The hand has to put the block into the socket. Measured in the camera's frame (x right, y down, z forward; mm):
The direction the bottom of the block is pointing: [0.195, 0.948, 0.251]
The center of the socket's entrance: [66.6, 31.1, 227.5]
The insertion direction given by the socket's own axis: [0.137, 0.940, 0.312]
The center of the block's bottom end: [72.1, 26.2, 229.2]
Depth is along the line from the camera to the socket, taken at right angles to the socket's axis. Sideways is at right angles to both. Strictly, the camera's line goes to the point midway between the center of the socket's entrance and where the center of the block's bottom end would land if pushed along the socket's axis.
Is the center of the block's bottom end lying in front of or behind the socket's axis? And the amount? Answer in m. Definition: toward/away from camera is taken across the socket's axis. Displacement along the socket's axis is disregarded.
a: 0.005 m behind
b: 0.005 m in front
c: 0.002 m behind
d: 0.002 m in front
a
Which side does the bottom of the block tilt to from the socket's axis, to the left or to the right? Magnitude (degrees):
4° right
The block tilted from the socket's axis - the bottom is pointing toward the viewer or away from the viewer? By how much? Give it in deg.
2° toward
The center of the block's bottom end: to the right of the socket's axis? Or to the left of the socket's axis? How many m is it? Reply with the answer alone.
0.005 m right
